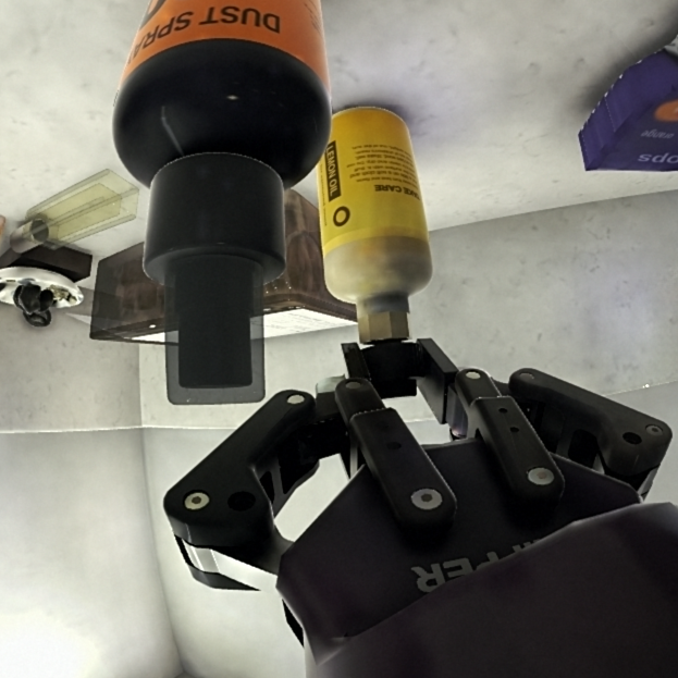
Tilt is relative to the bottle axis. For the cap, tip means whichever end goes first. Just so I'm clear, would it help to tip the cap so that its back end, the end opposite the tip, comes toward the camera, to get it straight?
No
